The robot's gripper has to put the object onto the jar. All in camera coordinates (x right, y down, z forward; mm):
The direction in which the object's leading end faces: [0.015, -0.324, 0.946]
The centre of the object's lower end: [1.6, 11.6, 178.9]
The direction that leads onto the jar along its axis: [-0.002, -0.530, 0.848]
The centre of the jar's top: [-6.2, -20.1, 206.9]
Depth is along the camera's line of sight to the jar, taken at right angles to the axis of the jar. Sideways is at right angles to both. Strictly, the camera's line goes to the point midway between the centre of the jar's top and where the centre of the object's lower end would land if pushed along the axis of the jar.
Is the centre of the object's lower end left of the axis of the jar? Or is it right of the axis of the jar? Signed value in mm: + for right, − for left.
+8
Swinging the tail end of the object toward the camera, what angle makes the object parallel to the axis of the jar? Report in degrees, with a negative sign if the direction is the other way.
-13
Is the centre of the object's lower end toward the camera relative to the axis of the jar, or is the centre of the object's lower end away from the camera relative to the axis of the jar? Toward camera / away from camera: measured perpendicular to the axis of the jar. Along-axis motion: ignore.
away
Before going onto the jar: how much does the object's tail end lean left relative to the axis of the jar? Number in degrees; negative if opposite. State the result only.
+1
